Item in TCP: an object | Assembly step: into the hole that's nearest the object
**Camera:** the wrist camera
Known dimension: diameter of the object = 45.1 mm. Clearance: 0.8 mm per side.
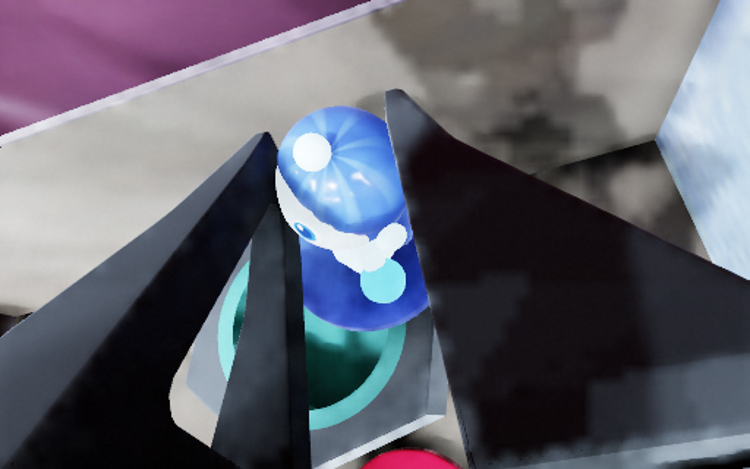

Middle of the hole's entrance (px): (307, 322)
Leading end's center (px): (368, 244)
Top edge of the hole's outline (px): (311, 243)
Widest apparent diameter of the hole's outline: 171 px
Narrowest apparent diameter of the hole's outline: 152 px
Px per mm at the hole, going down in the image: 3.6
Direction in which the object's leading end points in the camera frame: [0.18, 0.32, 0.93]
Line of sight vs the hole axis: 25°
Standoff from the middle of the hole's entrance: 0.011 m
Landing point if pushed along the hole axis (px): (379, 256)
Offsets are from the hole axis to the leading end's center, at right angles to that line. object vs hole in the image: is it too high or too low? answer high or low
high
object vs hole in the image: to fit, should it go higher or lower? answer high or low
low
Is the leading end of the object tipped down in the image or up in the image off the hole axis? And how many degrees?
Up, 1°
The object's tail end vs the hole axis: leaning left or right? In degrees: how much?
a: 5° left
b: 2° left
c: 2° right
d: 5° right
d
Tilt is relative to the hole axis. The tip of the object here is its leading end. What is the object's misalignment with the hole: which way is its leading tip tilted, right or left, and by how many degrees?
Left, 5 degrees
